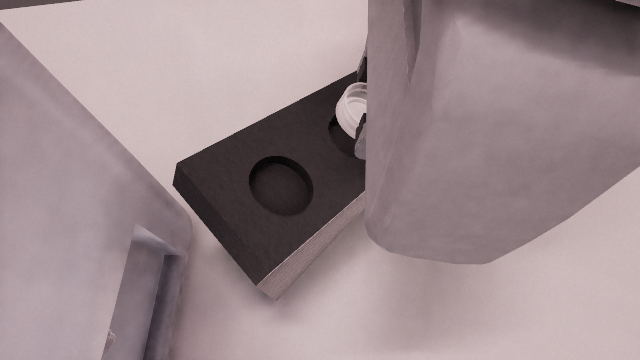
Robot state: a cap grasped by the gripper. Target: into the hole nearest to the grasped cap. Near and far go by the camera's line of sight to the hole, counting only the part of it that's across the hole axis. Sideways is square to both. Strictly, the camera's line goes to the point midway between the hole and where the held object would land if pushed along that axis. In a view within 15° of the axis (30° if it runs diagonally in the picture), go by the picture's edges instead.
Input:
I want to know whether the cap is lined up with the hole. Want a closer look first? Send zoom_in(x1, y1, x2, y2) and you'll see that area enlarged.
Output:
zoom_in(300, 80, 400, 180)
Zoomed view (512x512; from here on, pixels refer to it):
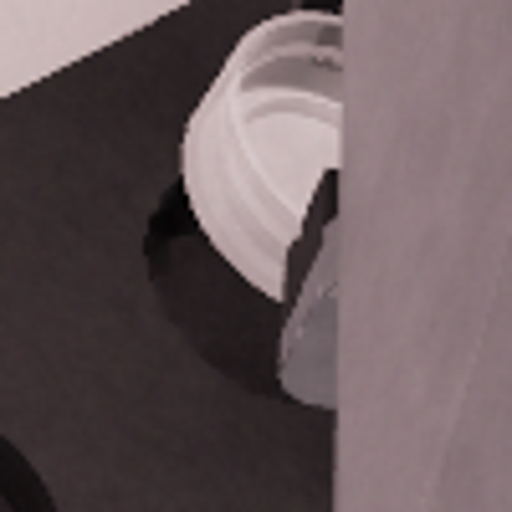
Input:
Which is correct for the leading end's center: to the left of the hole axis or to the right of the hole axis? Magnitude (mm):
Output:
2.6 mm left
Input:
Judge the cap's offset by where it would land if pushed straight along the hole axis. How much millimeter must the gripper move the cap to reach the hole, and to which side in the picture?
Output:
2.6 mm to the right
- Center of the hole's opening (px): (277, 282)
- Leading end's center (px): (310, 204)
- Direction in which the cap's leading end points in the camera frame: [-0.41, 0.46, 0.79]
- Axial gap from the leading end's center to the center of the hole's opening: 12.7 mm
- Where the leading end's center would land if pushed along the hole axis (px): (256, 271)
